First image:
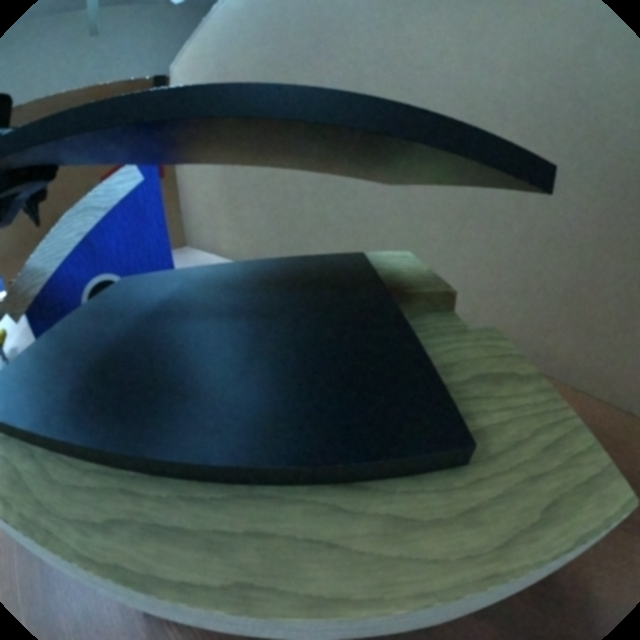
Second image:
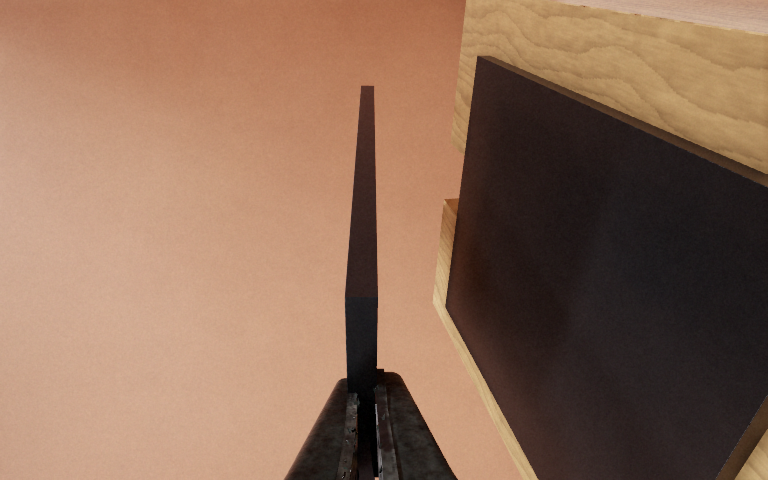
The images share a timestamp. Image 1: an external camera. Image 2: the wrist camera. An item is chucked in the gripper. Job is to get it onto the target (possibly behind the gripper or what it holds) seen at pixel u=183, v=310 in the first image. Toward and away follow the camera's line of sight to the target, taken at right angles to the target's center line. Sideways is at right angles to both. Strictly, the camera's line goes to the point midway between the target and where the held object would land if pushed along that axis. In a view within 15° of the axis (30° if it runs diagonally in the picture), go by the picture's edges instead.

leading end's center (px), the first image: (226, 155)
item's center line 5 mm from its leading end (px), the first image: (228, 140)
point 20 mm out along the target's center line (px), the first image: (169, 249)
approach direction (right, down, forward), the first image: [0.06, 0.89, 0.45]
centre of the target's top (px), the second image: (535, 291)
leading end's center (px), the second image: (373, 310)
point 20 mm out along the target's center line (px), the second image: (473, 298)
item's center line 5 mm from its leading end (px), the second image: (357, 310)
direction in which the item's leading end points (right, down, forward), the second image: [1.00, 0.01, 0.03]
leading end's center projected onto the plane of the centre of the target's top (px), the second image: (502, 296)
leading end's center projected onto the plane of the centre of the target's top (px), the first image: (244, 289)
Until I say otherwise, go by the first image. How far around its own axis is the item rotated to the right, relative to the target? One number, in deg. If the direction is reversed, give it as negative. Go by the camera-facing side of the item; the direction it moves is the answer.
-0.9
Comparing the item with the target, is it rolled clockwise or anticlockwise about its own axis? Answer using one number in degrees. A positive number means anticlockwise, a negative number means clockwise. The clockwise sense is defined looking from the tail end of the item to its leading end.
-0.9
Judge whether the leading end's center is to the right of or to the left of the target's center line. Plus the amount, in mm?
right, 21.5 mm
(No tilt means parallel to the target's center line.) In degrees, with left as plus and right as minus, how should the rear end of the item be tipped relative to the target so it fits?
+11.2°
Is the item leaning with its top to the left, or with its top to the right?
Top to the right
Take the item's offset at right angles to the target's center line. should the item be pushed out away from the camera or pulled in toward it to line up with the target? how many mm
pulled in toward the camera, 6.9 mm
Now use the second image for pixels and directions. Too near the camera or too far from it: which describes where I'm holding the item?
Too far from it.
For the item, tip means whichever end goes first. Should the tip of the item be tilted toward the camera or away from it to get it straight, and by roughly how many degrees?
Away from the camera, 9.8°
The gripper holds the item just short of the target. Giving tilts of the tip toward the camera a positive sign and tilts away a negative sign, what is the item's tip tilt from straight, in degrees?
+9.8°
